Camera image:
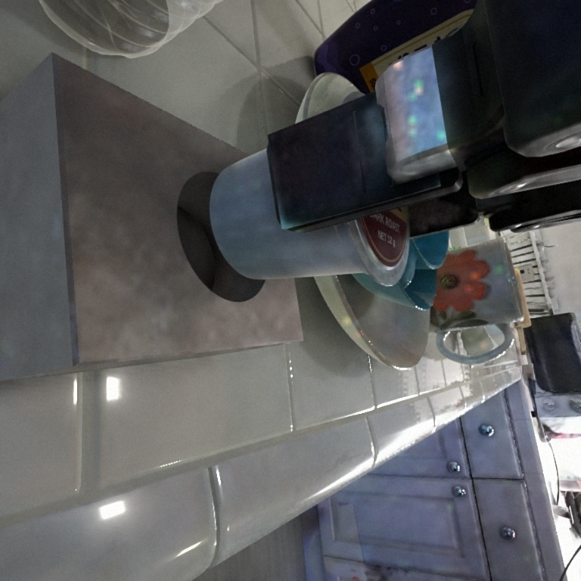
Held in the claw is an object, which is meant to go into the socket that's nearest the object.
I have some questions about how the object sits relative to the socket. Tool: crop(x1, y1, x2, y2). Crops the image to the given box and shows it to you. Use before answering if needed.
crop(80, 110, 360, 390)
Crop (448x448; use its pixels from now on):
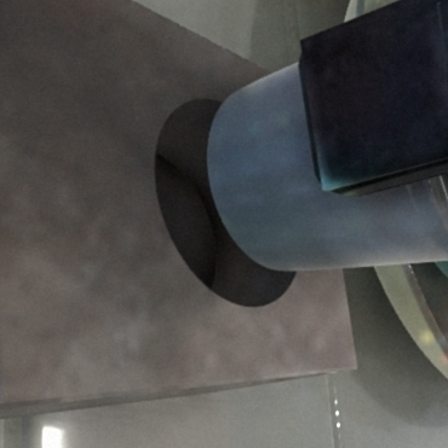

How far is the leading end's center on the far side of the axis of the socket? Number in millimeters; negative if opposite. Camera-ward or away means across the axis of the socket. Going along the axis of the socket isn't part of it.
9

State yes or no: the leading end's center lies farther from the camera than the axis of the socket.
yes

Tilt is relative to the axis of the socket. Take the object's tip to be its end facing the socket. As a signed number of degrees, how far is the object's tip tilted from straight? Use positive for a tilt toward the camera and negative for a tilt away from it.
-2.7°

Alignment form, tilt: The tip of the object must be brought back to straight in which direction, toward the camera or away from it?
The tip must be brought back 2.7° toward the camera.
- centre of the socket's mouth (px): (237, 202)
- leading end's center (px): (268, 181)
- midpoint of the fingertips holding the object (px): (383, 157)
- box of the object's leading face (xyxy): [203, 89, 320, 271]
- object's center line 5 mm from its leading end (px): (288, 176)
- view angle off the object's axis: 53.1°
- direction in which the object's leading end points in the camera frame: [-0.83, 0.10, 0.54]
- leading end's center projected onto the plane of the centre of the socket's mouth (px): (260, 184)
